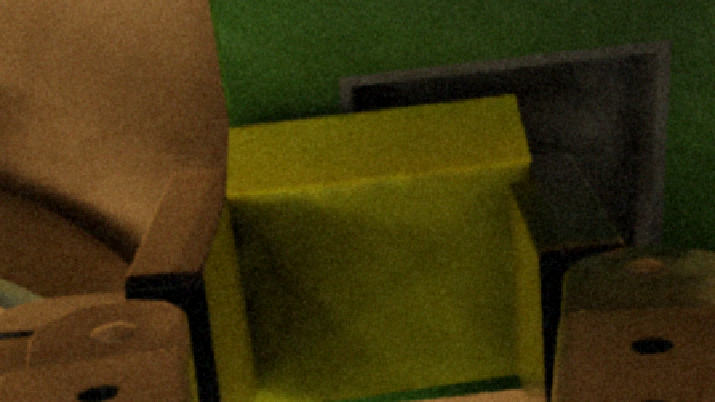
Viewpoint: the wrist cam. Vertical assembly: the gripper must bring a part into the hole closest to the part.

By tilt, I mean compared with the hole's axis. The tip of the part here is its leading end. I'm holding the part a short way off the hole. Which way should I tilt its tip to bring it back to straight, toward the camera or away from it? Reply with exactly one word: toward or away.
away

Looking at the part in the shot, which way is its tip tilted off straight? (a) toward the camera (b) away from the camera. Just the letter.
a
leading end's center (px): (376, 217)
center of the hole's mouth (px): (505, 197)
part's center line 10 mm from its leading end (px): (380, 269)
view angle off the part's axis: 32 deg
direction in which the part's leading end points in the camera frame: [-0.08, -0.54, 0.84]
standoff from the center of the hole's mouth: 0.002 m
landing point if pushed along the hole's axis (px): (375, 209)
